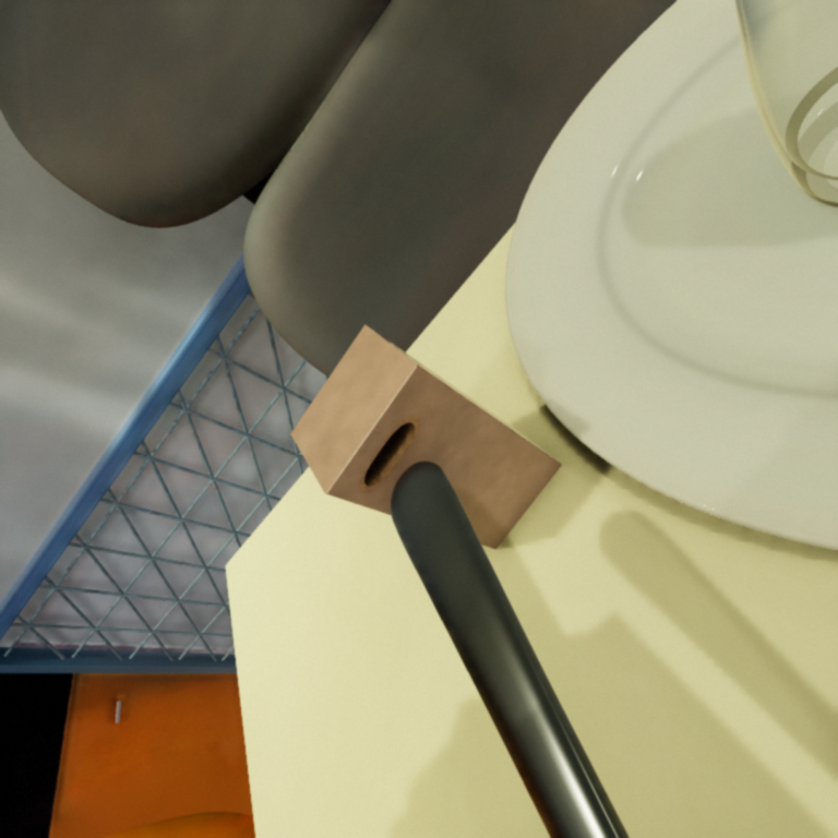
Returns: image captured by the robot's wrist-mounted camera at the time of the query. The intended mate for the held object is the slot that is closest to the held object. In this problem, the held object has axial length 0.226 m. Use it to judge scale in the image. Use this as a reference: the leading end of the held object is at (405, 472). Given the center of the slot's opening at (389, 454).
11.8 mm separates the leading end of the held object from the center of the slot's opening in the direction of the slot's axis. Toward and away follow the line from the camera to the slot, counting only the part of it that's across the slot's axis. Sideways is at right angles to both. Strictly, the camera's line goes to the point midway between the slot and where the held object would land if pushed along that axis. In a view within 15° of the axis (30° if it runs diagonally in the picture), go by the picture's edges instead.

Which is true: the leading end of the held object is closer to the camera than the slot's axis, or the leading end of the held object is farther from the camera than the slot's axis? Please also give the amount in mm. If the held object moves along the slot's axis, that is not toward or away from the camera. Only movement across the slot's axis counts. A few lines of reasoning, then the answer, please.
Leading end at (405, 472), slot at (389, 454)
Gap along the axis ≈ 11.8 mm
Pushed straight in, it lands at (387, 451)
Its miss has a component of 4.3 px closer to the camera
Scale that way ≈ 2.34 px/mm
Offset = 4.3 / 2.34 = 1.8 mm
Answer: 1.8 mm closer
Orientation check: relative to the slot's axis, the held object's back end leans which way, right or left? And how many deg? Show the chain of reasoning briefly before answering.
Leading end at (405, 472)
50 mm back along its center line: (483, 623)
If it were straight, that would be at (516, 603)
The difference has a component of 37.9 px left
At about 4.86 px/mm, that's 37.9 / 4.86 = 7.8 mm
Its back end leans asin(7.8 / 50) = 9° that way, so its leading end points right
Answer: 9 deg left
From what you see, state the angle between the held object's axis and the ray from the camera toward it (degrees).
44
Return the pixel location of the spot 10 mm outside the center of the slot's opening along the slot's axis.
(404, 472)
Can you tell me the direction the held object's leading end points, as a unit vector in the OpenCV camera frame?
[-0.35, -0.53, 0.77]
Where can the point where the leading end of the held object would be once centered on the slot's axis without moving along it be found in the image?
(407, 475)
